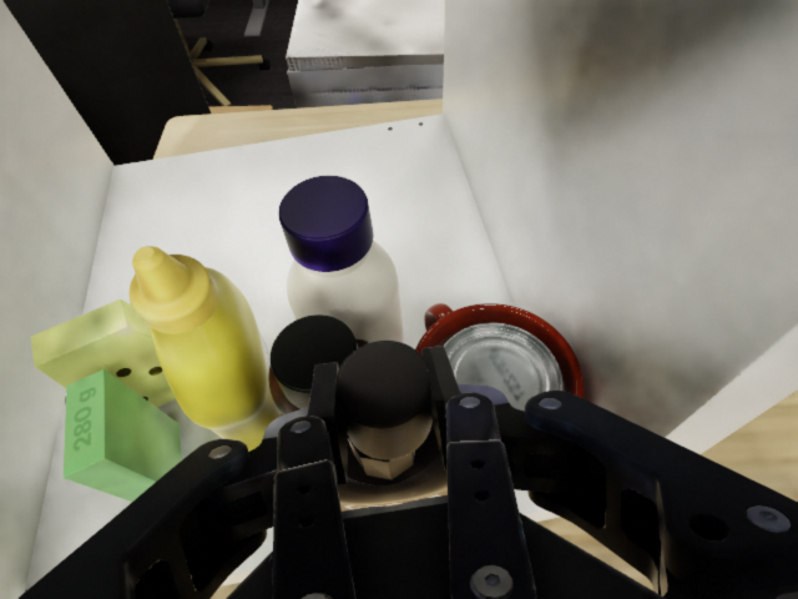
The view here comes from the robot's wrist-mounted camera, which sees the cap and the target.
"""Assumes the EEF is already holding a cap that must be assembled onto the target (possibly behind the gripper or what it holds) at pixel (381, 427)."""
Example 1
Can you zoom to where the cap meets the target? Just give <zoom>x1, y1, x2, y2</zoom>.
<zoom>300, 350, 460, 510</zoom>
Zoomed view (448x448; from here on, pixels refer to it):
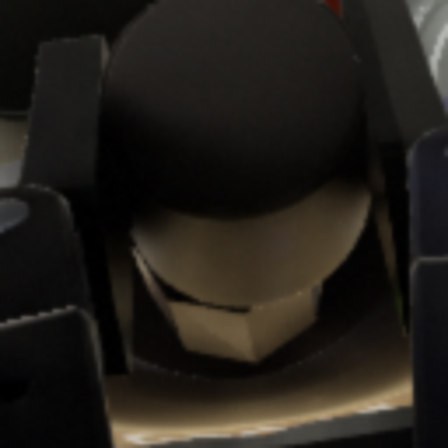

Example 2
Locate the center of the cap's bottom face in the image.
[247, 186]

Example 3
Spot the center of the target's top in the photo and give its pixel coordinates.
[226, 215]

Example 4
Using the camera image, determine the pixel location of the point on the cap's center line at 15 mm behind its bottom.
[239, 130]

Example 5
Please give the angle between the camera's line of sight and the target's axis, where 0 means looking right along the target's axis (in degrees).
20

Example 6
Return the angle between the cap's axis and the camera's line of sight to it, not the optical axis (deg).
25

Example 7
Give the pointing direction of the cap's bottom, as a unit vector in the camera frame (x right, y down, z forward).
[0.05, 0.61, 0.79]

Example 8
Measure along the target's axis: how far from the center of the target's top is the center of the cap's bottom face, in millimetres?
9 mm

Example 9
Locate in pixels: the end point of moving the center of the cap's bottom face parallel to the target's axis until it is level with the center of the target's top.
[252, 212]

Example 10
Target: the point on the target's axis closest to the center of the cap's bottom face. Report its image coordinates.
[220, 190]

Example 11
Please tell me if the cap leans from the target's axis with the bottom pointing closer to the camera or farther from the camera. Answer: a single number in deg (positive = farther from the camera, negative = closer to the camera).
-4

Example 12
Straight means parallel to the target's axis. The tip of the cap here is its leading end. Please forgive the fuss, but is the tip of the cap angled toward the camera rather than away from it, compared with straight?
Yes

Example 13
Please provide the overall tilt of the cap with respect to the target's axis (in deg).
4
